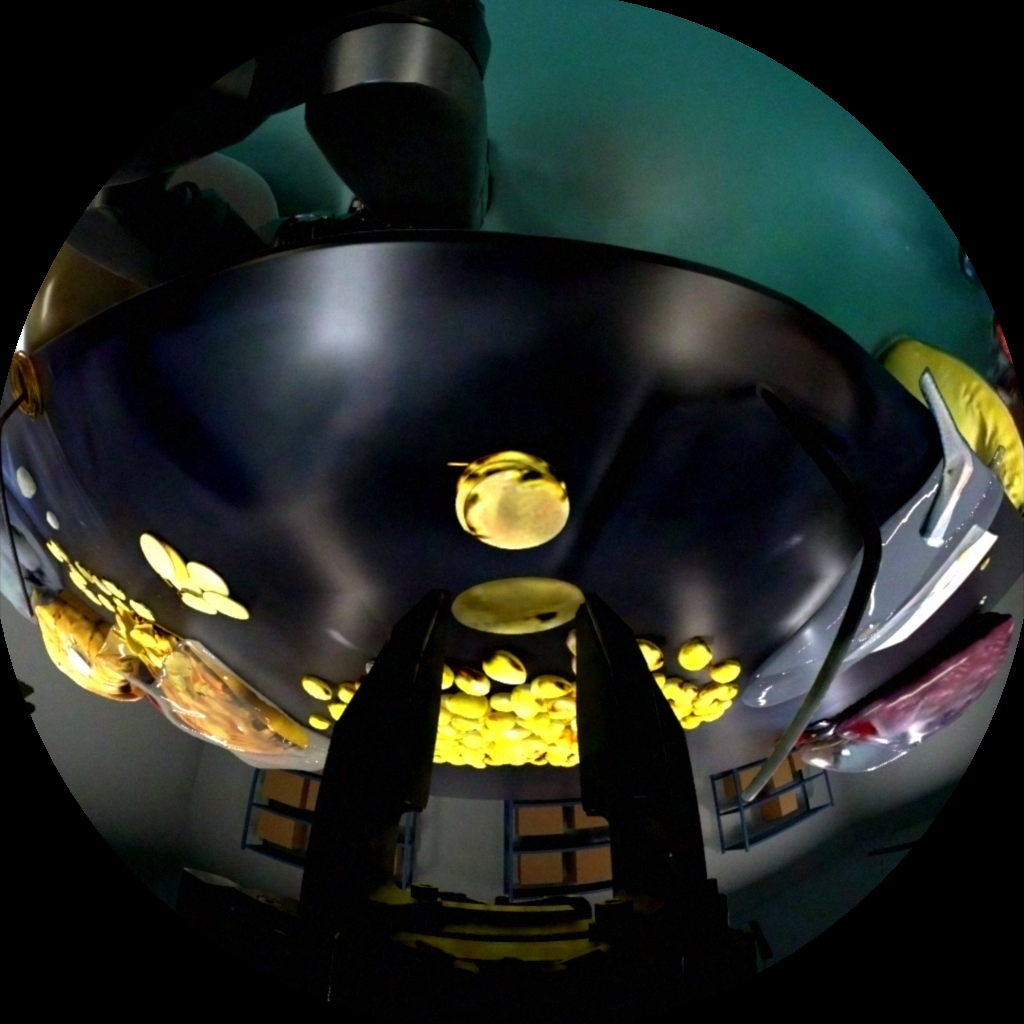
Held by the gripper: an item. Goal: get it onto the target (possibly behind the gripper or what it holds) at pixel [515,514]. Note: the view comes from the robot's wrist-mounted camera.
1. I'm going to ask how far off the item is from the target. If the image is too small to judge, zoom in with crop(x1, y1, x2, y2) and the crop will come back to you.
crop(310, 400, 630, 720)
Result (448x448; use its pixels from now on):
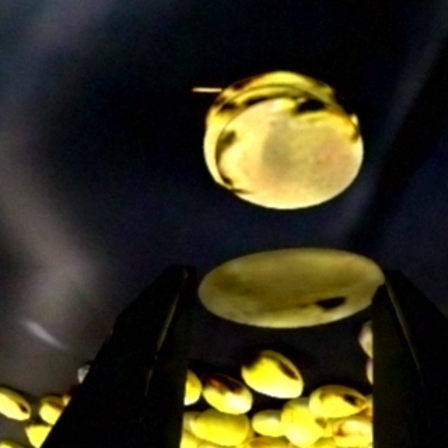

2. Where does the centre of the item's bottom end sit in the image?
(291,283)

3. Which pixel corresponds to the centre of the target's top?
(287,160)

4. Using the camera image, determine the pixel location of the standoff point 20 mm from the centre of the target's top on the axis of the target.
(288,228)

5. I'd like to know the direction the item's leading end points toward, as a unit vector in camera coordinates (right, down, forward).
[-0.06, -0.80, 0.60]

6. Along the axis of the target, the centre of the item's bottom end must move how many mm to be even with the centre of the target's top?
33.4 mm

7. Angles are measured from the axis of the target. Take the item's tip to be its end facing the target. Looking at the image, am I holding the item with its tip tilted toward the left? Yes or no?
Yes

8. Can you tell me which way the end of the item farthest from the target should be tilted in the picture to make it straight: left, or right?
Left

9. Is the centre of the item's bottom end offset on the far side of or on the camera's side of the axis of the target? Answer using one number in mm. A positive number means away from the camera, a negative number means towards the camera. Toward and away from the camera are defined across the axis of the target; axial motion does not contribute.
-0.4

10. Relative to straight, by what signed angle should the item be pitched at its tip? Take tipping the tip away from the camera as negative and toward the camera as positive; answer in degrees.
-12°

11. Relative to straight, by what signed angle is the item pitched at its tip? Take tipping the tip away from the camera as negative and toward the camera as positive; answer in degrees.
+12°
